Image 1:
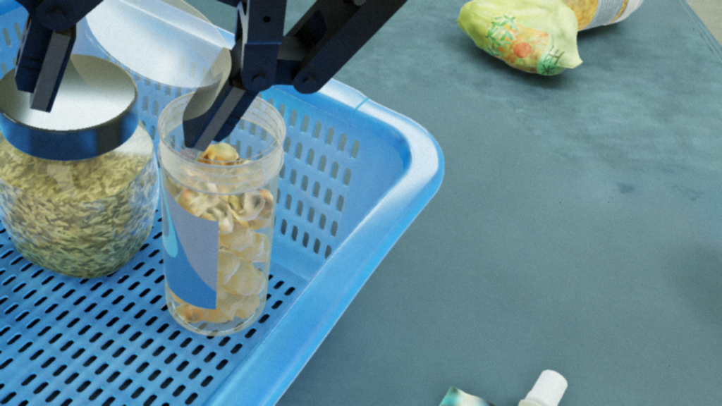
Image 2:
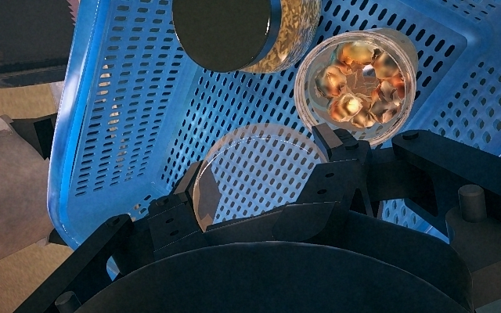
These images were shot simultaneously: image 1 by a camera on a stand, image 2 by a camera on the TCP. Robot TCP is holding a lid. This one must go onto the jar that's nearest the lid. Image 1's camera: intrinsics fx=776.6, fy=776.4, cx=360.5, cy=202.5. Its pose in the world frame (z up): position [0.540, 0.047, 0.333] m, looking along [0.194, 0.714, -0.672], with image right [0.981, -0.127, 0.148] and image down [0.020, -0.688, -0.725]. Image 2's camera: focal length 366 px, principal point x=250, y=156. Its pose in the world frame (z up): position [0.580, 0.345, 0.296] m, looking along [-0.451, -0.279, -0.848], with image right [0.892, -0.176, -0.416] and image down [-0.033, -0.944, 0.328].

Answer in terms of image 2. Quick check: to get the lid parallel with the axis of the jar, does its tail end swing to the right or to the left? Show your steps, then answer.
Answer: Leading end at x=264, y=186
10 mm back along its center line: x=264, y=198
If it were straight, that would be at x=254, y=197
The difference has a component of 9.3 px to the right
At about 2.42 px/mm, that's 9.3 / 2.42 = 3.8 mm
Its tail end leans asin(3.8 / 10) = 22° that way, so its leading end points to the left
Answer: left

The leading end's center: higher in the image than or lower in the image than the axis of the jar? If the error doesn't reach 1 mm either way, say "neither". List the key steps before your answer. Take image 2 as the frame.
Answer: Leading end at x=264, y=186, jar at x=349, y=94
Gap along the axis ≈ 46.6 mm
Pushed straight on, it lands at x=299, y=151
Its miss has a component of 61.9 px toward the bottom of the picture
Scale that way ≈ 1.96 px/mm
Offset = 61.9 / 1.96 = 31.6 mm
Answer: lower

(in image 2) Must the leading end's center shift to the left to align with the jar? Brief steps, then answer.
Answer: Leading end at x=264, y=186, jar at x=349, y=94
Gap along the axis ≈ 46.6 mm
Pushed straight on, it lands at x=299, y=151
Its miss has a component of 46.4 px to the left
Scale that way ≈ 2.02 px/mm
Offset = 46.4 / 2.02 = 23.0 mm
Answer: no
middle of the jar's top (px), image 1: x=222, y=125
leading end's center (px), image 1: x=145, y=64
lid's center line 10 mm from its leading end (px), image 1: x=155, y=44
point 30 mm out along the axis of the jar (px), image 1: x=224, y=66
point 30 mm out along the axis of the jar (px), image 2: x=335, y=108
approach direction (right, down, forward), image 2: [0.42, -0.33, 0.85]
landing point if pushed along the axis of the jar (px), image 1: x=149, y=163

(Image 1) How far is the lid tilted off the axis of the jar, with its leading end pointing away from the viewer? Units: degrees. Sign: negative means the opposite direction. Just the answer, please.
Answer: 5

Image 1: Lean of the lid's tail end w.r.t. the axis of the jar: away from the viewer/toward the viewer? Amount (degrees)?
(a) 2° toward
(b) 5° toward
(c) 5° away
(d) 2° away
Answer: b
